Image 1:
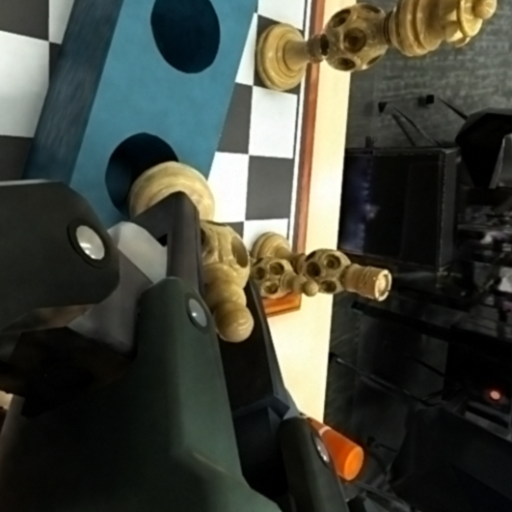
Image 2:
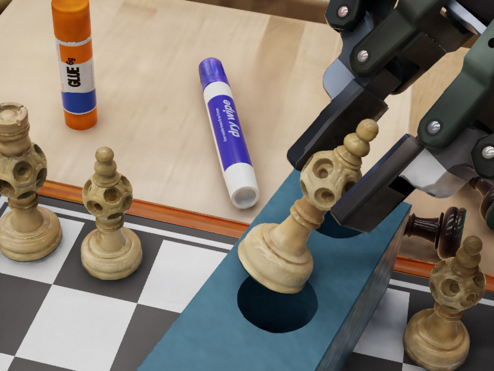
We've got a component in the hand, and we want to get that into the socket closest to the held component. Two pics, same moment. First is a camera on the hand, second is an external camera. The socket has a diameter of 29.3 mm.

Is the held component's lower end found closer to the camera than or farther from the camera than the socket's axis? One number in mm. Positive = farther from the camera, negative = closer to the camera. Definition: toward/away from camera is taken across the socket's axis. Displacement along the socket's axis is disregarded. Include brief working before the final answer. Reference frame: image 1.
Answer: Image 1: leading end at (169, 203), socket at (145, 177)
Image 2: leading end at (270, 266), socket at (277, 299)
Let g be the gap along the axis, d the offset away from image 1's camera, and s the offset downward in image 1
s ≈ 7.7 mm
In image 1 it looks 8.3 mm out along the axis: 0.51 g + 0.86 d - 0.05 s = 8.3
In image 2 it looks -4.3 mm across the axis (right is positive): -0.99 d + 0.16 s = -4.3
Solving: g = 7.6 mm, d = 5.6 mm
So: 5.6
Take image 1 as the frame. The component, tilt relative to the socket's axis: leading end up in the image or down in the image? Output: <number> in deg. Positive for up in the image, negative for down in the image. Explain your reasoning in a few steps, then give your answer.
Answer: Leading end at (169, 203)
50 mm back along its center line: (210, 279)
If it were straight, that would be at (291, 222)
The difference has a component of 62.8 px down in the image
At about 4.45 px/mm, that's 62.8 / 4.45 = 14.1 mm
Its rear end leans asin(14.1 / 50) = 16° that way, so its leading end points up in the image
So: 16
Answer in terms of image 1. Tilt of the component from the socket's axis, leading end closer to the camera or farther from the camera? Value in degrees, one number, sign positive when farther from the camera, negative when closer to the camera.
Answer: 22
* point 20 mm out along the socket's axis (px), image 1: (179, 179)
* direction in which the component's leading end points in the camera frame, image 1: [-0.18, -0.37, 0.91]
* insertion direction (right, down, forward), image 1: [-0.57, -0.12, 0.82]
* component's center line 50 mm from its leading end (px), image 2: (344, 164)
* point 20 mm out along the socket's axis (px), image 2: (283, 263)
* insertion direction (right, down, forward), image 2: [-0.07, 0.72, 0.69]
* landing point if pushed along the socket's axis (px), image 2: (268, 280)
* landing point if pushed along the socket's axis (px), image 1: (156, 201)
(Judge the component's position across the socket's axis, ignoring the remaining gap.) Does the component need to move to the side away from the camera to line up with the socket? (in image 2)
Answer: No
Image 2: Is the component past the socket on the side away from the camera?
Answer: Yes
